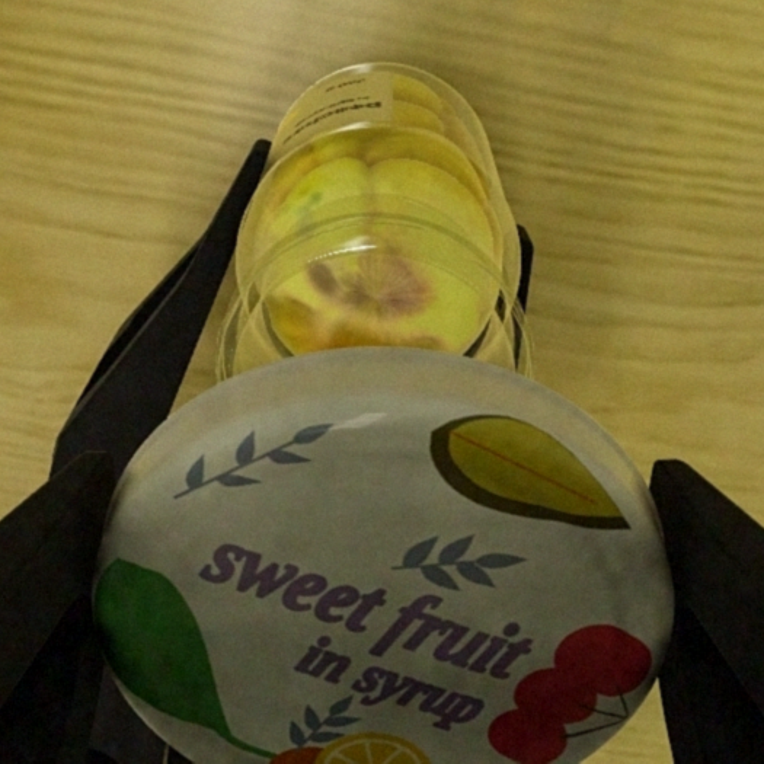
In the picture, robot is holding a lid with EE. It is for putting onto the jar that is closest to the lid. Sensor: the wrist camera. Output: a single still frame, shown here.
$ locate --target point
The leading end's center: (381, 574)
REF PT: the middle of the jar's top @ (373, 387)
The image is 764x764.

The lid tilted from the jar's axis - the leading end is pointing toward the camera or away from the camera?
toward

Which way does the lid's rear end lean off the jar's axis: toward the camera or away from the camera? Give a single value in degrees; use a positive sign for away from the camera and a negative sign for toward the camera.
5

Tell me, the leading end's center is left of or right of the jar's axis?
right

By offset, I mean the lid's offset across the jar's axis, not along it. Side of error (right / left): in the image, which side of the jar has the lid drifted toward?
Right

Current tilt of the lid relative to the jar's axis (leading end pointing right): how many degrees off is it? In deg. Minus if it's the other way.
0

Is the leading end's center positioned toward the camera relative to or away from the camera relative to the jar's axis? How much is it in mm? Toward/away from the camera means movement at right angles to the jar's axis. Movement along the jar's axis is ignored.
toward, 15 mm
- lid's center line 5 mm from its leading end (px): (381, 611)
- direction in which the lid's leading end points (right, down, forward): [0.02, -0.45, 0.89]
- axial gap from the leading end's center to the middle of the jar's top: 63 mm
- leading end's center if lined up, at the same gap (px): (365, 682)
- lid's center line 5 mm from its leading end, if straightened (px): (381, 608)
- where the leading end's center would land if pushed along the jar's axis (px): (384, 307)
